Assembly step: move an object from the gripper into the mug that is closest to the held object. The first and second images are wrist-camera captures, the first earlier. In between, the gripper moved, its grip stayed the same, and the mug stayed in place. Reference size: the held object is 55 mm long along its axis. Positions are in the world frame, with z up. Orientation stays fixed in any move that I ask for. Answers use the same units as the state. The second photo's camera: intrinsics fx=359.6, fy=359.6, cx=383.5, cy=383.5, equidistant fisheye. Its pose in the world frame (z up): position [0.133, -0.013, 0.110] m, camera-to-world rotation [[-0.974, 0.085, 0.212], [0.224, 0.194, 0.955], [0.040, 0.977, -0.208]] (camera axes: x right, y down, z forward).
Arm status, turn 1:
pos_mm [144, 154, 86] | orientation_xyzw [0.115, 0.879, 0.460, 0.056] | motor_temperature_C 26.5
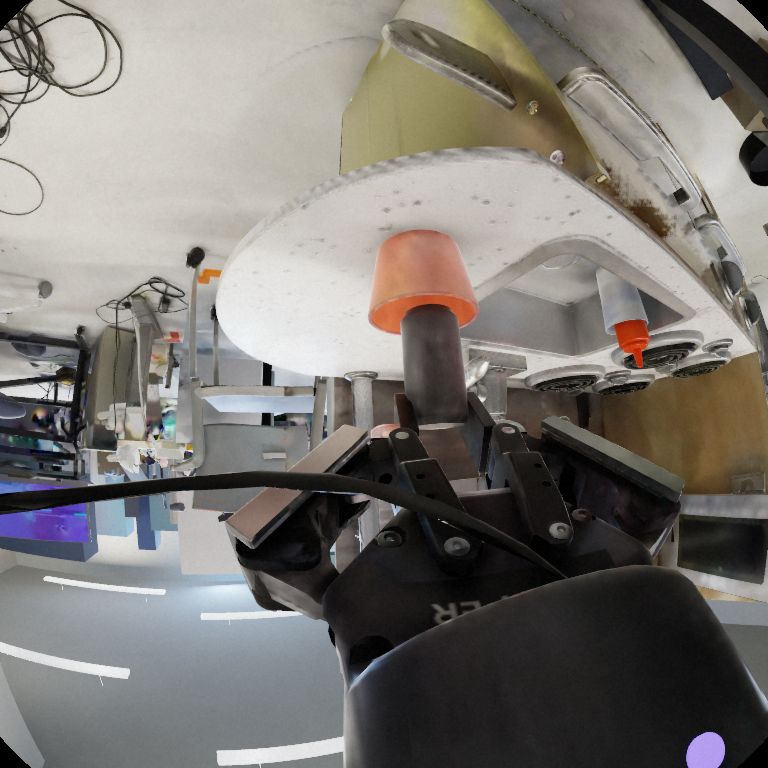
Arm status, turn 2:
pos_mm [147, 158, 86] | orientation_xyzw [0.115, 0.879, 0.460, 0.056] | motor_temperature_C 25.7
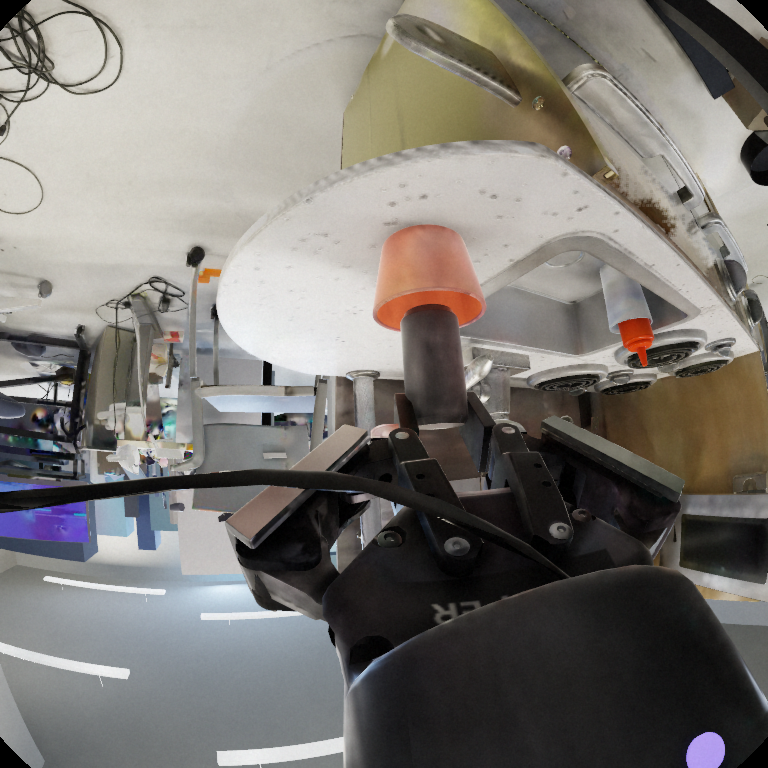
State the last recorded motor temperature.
25.7 C

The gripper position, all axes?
[147, 158, 86]

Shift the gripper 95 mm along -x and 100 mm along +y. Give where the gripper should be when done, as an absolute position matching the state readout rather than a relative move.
[52, 258, 86]

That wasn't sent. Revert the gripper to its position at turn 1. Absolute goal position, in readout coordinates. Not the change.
[144, 154, 86]
